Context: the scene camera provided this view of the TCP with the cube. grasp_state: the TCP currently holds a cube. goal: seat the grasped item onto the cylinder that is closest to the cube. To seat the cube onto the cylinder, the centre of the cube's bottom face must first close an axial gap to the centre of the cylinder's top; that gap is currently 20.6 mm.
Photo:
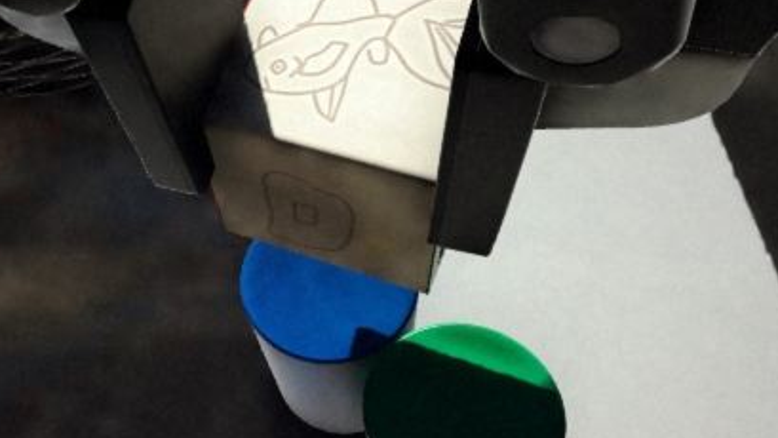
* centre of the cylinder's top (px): (327, 277)
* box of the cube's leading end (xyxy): [224, 74, 497, 297]
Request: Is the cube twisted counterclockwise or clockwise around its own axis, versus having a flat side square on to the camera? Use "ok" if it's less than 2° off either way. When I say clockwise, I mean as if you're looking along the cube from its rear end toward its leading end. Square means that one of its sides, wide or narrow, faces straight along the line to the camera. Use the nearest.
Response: clockwise
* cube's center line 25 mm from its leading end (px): (356, 70)
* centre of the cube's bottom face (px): (358, 176)
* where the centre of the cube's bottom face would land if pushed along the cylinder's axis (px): (362, 233)
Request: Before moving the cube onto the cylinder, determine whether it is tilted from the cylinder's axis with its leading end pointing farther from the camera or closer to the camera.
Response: closer
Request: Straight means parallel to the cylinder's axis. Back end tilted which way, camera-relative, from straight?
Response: Away from the camera.
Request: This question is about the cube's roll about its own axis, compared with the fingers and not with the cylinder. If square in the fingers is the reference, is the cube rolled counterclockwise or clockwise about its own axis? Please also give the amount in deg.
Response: clockwise, 5°
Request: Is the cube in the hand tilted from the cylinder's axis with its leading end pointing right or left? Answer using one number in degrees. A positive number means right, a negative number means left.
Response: -2
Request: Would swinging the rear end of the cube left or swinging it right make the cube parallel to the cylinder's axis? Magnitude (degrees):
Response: left, 2°
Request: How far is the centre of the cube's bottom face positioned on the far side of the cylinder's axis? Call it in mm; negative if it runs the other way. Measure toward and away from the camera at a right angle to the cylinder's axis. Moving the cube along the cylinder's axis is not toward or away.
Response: 7.3
